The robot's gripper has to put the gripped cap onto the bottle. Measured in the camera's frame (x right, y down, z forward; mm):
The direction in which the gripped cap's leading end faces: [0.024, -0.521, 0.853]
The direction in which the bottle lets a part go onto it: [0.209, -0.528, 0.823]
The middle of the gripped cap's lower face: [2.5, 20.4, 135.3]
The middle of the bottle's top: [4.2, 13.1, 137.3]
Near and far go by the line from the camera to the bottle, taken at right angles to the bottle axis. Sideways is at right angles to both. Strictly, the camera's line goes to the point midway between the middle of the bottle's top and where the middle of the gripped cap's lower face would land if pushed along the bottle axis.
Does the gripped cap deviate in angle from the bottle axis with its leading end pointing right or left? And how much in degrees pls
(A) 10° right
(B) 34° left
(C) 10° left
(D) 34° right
C
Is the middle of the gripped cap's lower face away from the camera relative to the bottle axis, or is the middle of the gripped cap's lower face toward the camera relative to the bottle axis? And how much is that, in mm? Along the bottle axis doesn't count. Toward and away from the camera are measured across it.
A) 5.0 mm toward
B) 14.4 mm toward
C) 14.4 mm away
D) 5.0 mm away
D
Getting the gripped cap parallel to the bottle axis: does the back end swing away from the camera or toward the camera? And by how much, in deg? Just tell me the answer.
4° away
